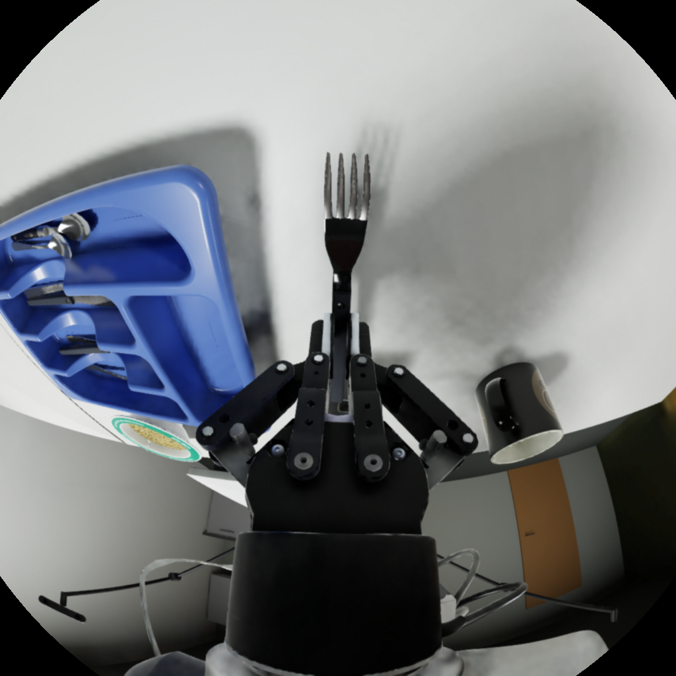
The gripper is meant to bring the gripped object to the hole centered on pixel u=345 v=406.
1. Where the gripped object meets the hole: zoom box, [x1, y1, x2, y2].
[300, 360, 400, 460]
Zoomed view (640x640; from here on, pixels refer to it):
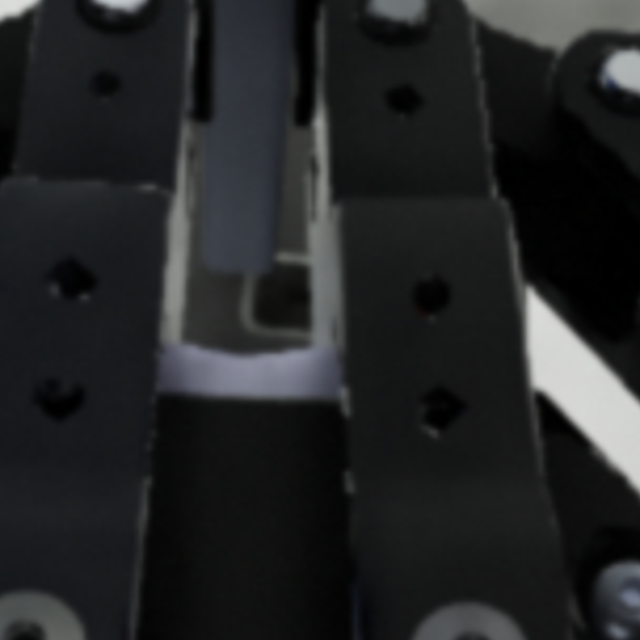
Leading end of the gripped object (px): [240, 249]
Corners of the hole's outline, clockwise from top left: [255, 258], [340, 266], [335, 333], [248, 325]
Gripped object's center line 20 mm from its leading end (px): [244, 159]
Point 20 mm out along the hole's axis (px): [302, 221]
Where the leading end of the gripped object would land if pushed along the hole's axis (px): [238, 283]
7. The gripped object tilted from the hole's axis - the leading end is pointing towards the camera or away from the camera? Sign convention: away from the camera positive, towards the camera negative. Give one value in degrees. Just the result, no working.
-4
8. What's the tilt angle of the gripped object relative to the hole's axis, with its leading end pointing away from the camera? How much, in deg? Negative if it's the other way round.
-4
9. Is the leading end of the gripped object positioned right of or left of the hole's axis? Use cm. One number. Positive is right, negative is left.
-0.8
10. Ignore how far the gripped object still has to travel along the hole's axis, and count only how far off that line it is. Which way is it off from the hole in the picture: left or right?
Left
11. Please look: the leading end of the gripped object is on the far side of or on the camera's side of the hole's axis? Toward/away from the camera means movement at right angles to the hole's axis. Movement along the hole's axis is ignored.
Far side
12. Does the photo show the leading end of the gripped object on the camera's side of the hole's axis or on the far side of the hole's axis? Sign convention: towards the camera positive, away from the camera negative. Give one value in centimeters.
-0.1
